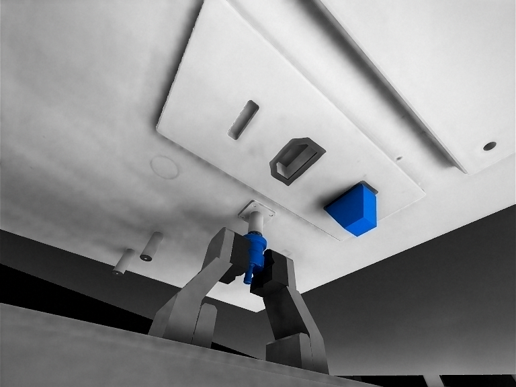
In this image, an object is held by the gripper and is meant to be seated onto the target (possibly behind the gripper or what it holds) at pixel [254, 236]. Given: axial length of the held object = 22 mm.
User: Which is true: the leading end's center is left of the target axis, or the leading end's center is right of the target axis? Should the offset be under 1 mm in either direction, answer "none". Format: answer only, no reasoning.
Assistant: none

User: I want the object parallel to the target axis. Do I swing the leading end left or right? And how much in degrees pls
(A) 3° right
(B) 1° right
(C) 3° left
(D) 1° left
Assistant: C

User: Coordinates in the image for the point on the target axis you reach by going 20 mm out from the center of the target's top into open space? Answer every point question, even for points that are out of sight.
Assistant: (251, 271)

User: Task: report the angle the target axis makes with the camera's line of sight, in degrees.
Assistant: 54°

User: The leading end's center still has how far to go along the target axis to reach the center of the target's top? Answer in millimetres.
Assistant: 3.1 mm

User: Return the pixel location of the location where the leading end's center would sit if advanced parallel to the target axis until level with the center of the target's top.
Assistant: (254, 236)
